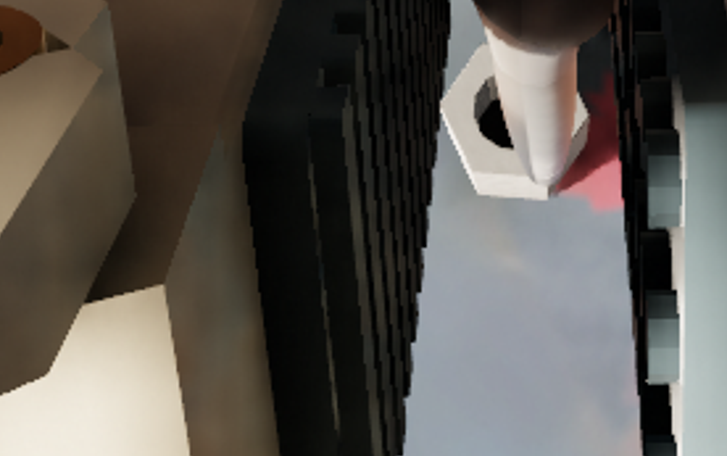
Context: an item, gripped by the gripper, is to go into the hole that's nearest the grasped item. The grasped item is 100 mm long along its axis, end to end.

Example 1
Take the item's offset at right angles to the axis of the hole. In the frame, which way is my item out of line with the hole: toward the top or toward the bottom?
bottom
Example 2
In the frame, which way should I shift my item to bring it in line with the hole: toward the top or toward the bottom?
top
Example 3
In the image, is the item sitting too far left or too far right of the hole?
Right
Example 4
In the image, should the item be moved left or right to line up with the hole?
Left
